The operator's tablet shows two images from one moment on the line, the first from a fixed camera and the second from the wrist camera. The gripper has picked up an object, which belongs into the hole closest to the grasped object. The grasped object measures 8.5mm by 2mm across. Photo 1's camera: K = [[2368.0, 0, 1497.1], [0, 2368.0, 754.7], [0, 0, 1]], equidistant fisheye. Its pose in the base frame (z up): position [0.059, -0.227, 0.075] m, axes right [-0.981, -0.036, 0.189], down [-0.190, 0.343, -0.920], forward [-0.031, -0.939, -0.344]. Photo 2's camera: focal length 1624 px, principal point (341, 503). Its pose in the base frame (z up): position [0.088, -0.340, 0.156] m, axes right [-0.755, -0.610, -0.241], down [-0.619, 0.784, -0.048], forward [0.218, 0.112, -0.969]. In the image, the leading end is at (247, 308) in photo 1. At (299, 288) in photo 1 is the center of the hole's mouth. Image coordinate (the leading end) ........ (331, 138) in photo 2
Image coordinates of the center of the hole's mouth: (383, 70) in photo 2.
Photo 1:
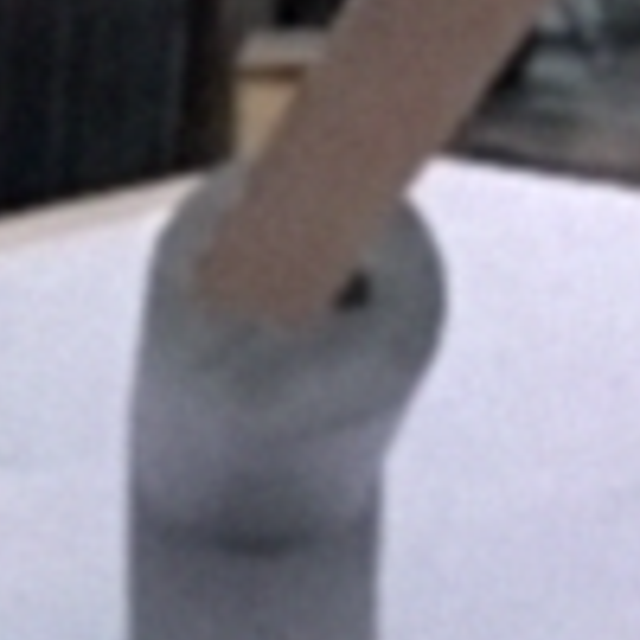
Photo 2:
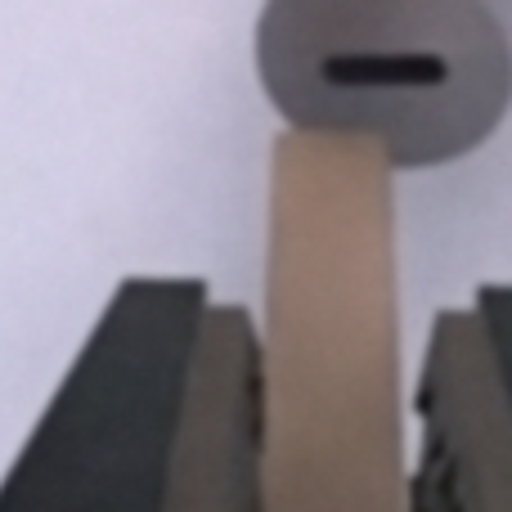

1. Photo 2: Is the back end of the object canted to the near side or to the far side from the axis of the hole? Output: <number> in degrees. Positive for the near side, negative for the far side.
+11
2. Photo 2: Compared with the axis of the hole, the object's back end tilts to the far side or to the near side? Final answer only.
Near side
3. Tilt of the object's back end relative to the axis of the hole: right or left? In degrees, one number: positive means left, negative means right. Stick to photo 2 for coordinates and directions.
-8
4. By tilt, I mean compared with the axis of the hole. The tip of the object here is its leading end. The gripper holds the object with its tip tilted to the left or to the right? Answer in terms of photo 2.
The tip is tilted to the left.
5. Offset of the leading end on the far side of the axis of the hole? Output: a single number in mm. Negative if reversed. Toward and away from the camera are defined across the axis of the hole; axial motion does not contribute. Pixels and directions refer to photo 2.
+3.9
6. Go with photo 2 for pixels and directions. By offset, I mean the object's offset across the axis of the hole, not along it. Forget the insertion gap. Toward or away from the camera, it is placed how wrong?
Too far away from the camera
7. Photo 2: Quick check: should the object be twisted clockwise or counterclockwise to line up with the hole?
counterclockwise
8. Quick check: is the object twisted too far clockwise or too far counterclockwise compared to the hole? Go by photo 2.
clockwise
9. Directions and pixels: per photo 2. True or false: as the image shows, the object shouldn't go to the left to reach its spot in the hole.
True
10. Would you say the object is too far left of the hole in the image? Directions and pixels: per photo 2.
Yes
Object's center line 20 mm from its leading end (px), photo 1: (360, 130)
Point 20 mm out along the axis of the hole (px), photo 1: (343, 152)
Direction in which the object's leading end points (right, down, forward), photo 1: [-0.69, 0.31, 0.65]
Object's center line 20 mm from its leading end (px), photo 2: (331, 315)
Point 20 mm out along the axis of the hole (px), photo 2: (334, 273)
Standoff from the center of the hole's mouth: 4.0 mm
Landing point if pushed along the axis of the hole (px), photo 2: (341, 101)
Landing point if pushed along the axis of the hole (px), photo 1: (241, 332)
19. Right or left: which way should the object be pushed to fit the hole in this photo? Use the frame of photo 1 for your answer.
It should be pushed to the right.
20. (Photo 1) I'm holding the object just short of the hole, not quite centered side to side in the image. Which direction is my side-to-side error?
Leftward.
